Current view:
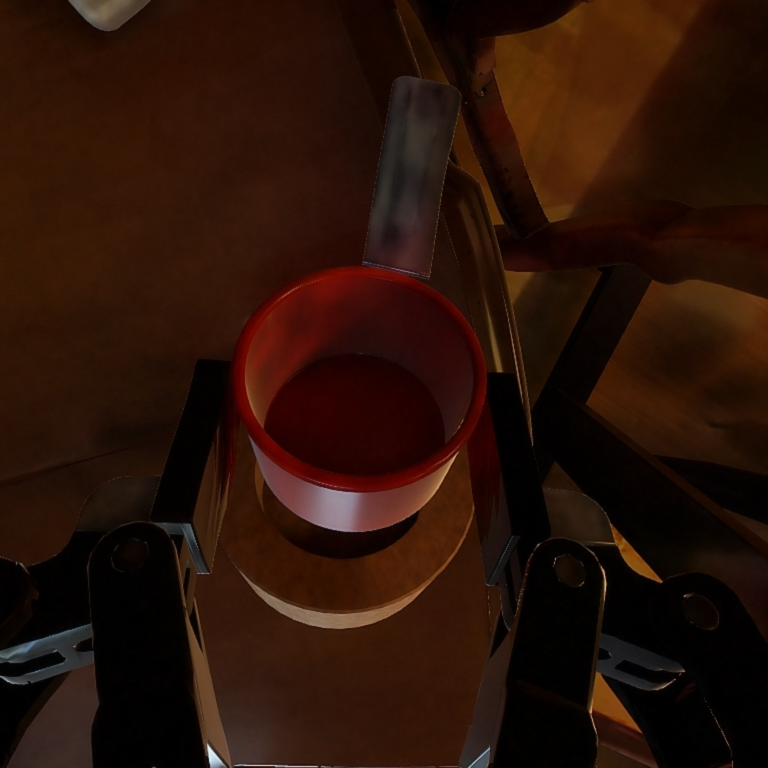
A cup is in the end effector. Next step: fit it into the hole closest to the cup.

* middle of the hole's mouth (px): [344, 468]
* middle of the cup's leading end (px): [354, 435]
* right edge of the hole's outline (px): [431, 475]
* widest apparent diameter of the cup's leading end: 195 px
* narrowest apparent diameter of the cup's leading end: 179 px
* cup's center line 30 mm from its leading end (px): [359, 378]
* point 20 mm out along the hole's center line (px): [346, 443]
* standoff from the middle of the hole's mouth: 23.4 mm
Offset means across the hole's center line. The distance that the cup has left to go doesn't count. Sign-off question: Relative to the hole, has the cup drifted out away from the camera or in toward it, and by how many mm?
Out away from the camera, 0.9 mm
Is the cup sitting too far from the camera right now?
Yes
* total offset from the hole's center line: 2.2 mm
